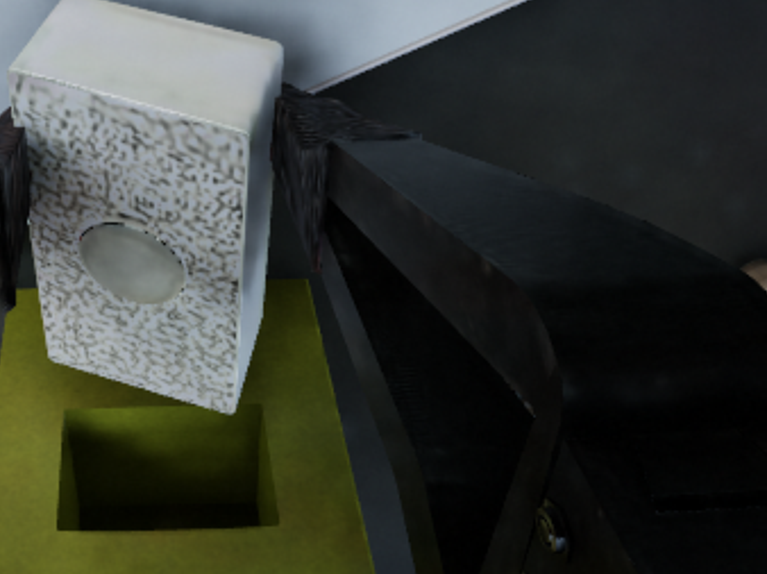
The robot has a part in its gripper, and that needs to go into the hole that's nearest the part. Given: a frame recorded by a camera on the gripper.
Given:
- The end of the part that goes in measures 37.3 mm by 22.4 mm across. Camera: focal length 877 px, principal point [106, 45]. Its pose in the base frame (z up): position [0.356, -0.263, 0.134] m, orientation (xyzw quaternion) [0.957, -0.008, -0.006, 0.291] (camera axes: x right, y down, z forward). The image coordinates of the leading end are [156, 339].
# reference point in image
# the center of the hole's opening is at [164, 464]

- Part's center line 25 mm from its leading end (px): [151, 253]
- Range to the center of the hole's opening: 17.8 cm
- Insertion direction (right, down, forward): [0.07, 0.83, 0.55]
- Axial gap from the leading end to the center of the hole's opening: 10.3 mm
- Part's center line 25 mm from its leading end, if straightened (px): [151, 250]
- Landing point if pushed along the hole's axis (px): [158, 372]
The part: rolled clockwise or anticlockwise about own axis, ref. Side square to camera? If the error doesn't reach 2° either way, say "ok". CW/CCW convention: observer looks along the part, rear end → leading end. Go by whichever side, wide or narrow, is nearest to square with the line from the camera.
Clockwise
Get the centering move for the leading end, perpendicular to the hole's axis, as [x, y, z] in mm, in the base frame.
[0.3, 0.0, 19.5]
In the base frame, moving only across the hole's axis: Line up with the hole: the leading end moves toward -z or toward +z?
+z
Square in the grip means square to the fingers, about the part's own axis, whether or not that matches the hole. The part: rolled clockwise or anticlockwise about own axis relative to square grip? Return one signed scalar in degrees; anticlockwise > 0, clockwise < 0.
-23
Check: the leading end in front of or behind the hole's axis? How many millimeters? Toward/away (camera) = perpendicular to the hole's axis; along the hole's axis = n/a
19.5 mm behind
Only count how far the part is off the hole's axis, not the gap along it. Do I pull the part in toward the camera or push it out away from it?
Pull it in toward the camera, 19.5 mm.
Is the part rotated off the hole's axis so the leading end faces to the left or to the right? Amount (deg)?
0°
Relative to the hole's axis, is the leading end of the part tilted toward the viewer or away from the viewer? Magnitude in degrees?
2° away
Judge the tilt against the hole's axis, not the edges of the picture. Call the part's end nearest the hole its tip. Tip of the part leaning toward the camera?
No
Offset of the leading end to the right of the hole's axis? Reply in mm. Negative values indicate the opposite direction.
-0.1
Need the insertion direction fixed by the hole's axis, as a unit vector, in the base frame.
[0.05, -1.00, 0.00]
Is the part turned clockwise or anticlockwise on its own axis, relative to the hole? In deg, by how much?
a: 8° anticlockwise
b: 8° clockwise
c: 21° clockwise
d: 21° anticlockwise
c
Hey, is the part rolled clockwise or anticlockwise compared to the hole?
Clockwise
